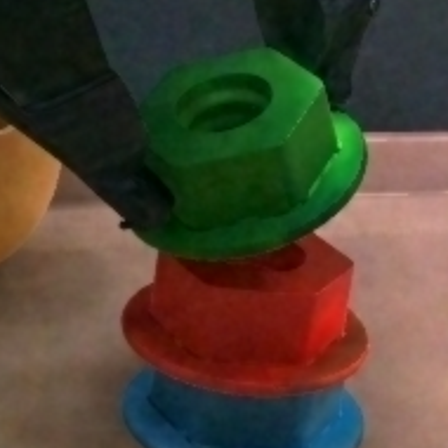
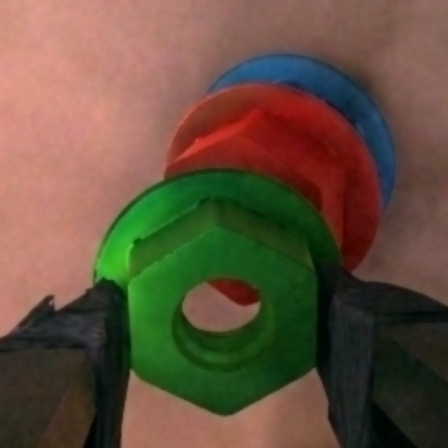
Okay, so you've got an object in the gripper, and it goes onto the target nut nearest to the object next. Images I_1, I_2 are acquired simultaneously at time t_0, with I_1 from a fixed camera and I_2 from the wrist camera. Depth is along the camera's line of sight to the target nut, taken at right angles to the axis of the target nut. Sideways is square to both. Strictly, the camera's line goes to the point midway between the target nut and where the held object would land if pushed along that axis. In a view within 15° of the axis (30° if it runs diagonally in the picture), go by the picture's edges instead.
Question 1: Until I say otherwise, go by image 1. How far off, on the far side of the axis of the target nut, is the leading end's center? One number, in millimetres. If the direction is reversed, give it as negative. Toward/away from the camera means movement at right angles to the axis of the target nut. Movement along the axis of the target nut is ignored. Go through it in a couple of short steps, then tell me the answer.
Image 1: leading end at (245, 178), target nut at (258, 250)
Image 2: leading end at (217, 284), target nut at (239, 224)
Let g be the gap along the axis, d the offset away from image 1's camera, and s the offset to the right in image 1
s ≈ -3.2 mm
In image 1 it looks 9.5 mm out along the axis: 0.92 g + 0.4 d = 9.5
In image 2 it looks 7.9 mm out along the axis: 0.53 g + 0.84 d + 0.07 s = 7.9
Solving: g = 8.4 mm, d = 4.3 mm
Answer: 4.3
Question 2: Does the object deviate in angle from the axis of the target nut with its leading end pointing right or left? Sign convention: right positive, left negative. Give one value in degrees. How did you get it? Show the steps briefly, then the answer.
Leading end at (245, 178)
10 mm back along its center line: (228, 121)
If it were straight, that would be at (255, 110)
The difference has a component of 24.6 px left
At about 7.52 px/mm, that's 24.6 / 7.52 = 3.3 mm
Its tail end leans asin(3.3 / 10) = 19° that way, so its leading end points right
Answer: 19
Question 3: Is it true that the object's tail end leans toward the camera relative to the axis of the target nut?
yes
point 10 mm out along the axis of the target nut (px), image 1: (268, 183)
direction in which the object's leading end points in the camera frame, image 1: [0.14, 0.79, 0.60]
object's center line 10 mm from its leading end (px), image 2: (222, 315)
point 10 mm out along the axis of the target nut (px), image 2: (211, 253)
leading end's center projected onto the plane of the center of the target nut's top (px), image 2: (240, 259)
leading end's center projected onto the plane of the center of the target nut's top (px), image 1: (237, 234)
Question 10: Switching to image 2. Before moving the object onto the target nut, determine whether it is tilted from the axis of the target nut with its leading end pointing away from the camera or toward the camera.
away
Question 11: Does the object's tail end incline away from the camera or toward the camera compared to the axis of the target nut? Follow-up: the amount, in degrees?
toward, 20°
